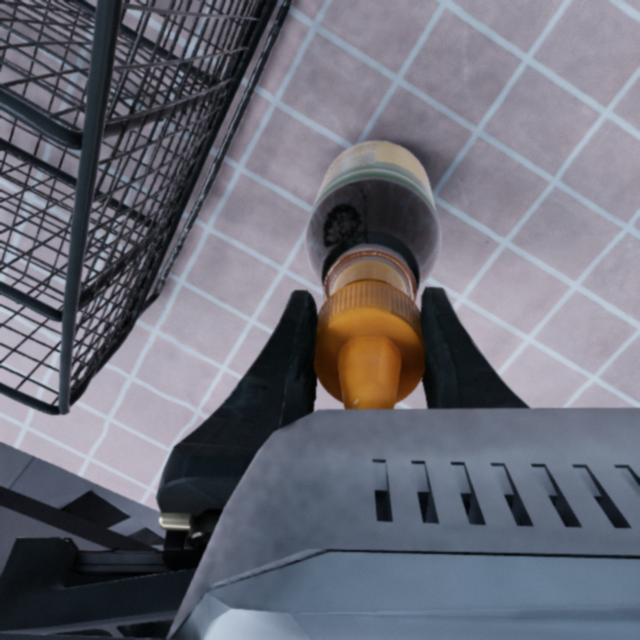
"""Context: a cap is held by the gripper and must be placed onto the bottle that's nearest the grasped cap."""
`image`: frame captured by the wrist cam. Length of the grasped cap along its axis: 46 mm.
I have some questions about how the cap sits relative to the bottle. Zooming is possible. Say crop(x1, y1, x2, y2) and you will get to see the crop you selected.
crop(220, 250, 510, 540)
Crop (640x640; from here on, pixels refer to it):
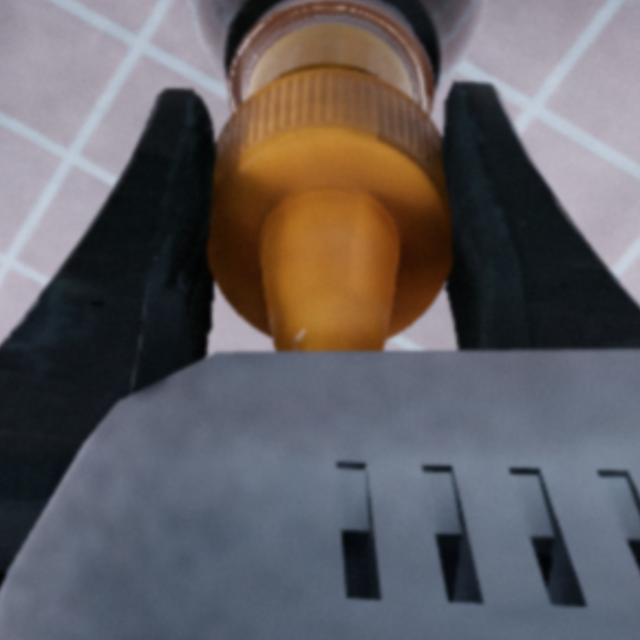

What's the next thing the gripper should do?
Swing the cap's rear end 4° away from the viewer, pivoting on its leading end. Shift the cap 1.5 mm away from the viewer. Then slide it straight on.

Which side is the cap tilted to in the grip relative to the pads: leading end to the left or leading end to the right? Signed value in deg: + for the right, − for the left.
1

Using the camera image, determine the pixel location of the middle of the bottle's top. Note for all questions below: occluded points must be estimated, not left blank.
[327, 146]

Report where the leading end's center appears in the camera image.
[329, 181]

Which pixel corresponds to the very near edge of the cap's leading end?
[335, 67]

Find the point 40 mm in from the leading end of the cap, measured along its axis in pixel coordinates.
[327, 330]

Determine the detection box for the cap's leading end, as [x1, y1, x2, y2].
[209, 67, 450, 288]

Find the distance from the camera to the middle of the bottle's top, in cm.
19.4 cm

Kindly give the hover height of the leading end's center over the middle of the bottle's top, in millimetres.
13.8 mm

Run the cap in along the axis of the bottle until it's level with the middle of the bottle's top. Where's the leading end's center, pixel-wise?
[331, 136]

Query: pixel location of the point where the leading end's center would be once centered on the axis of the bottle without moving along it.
[324, 191]
